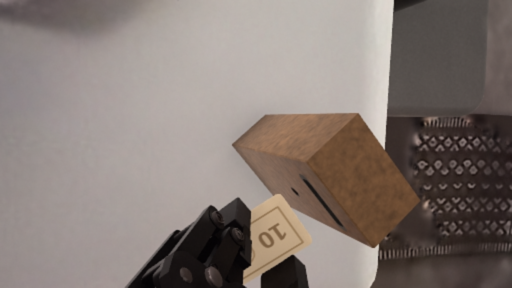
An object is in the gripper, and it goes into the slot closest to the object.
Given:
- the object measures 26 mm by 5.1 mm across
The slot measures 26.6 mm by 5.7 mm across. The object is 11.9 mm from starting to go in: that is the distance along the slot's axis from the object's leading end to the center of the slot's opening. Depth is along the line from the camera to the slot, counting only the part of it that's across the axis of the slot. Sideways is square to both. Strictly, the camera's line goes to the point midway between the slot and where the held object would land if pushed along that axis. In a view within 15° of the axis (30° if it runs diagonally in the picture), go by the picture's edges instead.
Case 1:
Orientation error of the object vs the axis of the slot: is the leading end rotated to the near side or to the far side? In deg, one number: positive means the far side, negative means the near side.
-16
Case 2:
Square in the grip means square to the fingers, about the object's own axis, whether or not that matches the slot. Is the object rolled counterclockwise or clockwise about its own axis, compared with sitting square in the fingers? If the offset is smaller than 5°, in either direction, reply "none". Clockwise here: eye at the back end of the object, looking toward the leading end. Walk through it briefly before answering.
Across its leading end, its midline runs from x=280, y=193 to x=313, y=240
Square in the fingers, that would run from x=280, y=193 to x=313, y=239
So it's rolled about 2° counterclockwise
Answer: none
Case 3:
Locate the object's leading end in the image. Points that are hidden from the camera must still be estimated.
x=297, y=217
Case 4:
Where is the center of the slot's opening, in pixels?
x=323, y=203
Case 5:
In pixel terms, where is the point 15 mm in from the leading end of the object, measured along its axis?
x=266, y=236
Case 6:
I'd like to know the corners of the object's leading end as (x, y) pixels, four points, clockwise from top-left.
x=279, y=190, x=312, y=237, x=314, y=243, x=281, y=195
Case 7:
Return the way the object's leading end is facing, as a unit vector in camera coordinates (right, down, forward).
[0.83, -0.54, -0.11]
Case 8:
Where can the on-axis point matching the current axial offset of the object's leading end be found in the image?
x=302, y=223
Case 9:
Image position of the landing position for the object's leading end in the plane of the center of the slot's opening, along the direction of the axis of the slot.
x=318, y=197
